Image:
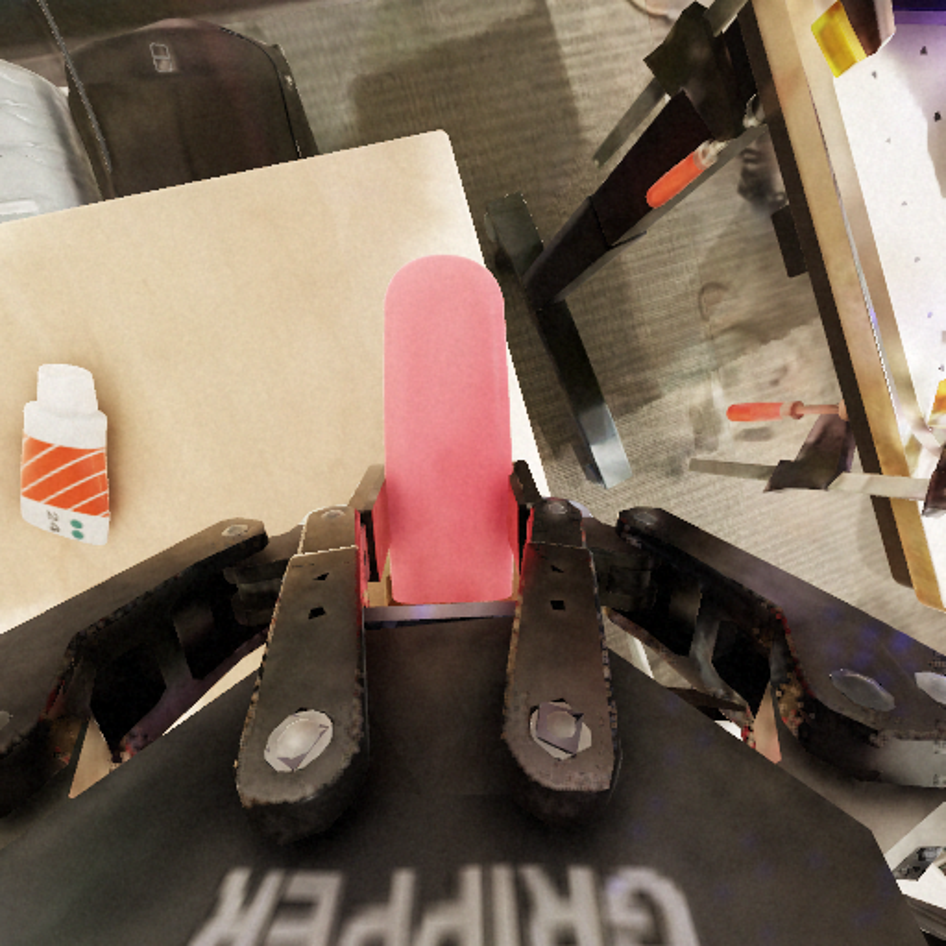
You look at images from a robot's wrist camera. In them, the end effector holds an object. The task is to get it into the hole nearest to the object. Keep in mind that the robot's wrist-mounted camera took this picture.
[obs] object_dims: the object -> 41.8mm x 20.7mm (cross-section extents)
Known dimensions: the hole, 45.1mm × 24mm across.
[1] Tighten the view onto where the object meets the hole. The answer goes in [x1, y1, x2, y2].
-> [210, 180, 750, 720]
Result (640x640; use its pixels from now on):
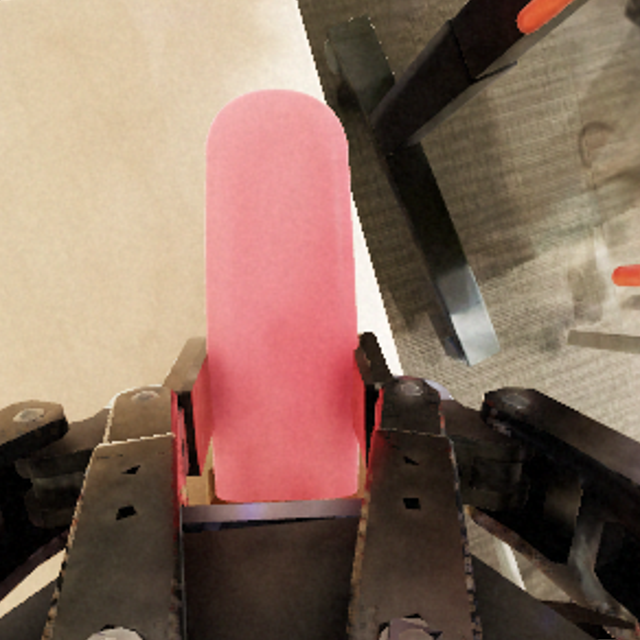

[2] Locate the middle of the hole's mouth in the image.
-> (280, 479)

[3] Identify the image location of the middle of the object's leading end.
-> (287, 479)

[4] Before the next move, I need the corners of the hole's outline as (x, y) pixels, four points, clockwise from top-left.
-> (207, 464), (341, 450), (361, 495), (204, 514)

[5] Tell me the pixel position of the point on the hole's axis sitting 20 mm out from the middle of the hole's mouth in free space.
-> (278, 422)

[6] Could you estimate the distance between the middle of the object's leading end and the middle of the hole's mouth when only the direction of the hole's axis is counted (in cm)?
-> 0.1

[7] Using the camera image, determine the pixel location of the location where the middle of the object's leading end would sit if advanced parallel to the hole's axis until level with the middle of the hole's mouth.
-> (287, 482)

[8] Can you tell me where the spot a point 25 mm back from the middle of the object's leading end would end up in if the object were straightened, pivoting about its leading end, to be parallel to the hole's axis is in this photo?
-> (285, 406)

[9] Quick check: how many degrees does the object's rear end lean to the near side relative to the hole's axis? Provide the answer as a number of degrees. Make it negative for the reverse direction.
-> -1.4

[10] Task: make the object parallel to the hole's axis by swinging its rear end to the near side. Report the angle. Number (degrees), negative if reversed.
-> 1.4

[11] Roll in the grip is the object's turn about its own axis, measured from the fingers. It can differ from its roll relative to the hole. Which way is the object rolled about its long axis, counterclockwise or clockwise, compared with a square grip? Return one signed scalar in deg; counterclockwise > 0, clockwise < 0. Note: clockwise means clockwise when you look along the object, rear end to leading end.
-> 0.3

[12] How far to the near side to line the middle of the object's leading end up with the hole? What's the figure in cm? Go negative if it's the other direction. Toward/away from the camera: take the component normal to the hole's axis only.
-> -0.2

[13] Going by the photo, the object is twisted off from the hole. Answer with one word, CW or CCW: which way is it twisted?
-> CW

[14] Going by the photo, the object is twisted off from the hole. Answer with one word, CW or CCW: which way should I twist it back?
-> CCW

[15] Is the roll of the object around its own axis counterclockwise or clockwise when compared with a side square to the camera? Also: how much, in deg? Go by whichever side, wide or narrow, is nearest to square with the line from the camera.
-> 1.3° clockwise
